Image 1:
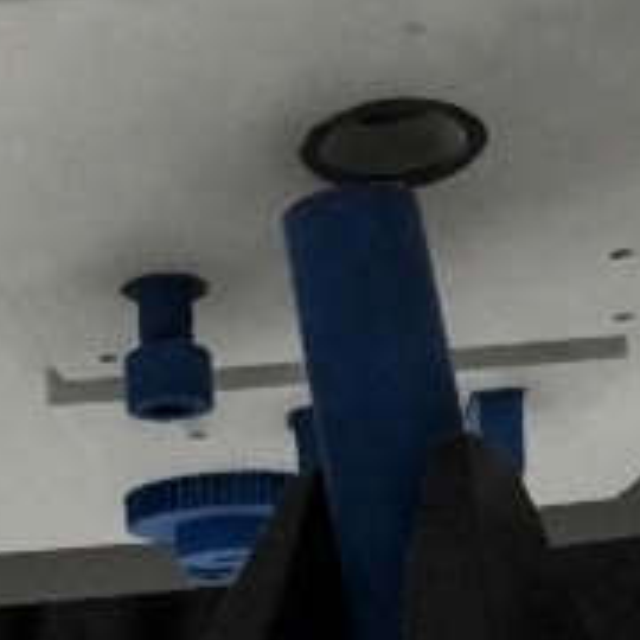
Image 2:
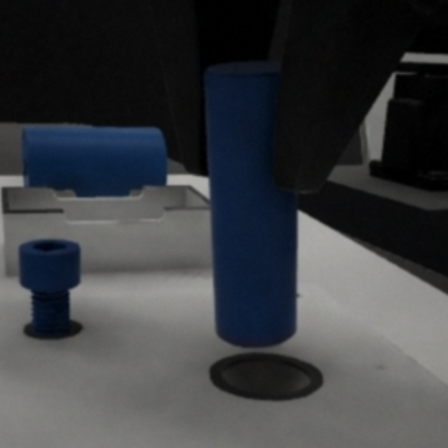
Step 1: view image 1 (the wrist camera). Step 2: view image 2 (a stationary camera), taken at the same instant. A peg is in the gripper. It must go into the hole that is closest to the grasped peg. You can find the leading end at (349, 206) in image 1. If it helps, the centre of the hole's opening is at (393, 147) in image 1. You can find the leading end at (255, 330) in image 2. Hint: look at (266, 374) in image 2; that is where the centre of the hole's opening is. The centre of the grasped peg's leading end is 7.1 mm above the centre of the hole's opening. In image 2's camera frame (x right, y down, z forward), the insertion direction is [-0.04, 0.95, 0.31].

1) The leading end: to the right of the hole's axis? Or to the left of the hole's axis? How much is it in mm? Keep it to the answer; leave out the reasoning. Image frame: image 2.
2.5 mm left

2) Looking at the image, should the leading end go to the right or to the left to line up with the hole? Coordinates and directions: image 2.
right

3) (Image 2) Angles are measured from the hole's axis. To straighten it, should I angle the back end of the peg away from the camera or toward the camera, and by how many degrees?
Away from the camera, 6 degrees

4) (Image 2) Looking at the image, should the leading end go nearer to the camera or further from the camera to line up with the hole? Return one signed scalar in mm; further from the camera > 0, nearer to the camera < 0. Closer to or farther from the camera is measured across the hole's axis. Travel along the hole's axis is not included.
-5.2

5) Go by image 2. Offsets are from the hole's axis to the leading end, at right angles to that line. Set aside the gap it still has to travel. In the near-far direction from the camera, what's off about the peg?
It's too far from the camera.

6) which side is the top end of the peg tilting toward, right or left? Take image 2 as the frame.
left

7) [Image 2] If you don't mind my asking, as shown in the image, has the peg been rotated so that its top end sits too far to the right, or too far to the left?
Its top end sits 4° too far to the left.

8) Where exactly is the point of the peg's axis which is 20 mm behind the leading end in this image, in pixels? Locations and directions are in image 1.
(379, 376)

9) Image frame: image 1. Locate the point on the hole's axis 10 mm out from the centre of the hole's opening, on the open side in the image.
(402, 224)

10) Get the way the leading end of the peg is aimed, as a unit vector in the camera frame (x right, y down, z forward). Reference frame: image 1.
[-0.18, -0.97, 0.17]

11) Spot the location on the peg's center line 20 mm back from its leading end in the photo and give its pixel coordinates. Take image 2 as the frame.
(253, 233)

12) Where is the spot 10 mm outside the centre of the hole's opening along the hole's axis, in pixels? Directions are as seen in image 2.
(269, 326)

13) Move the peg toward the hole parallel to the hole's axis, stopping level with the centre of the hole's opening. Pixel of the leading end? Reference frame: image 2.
(253, 363)

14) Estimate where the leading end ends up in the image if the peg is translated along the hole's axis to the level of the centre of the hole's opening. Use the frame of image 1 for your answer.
(344, 152)
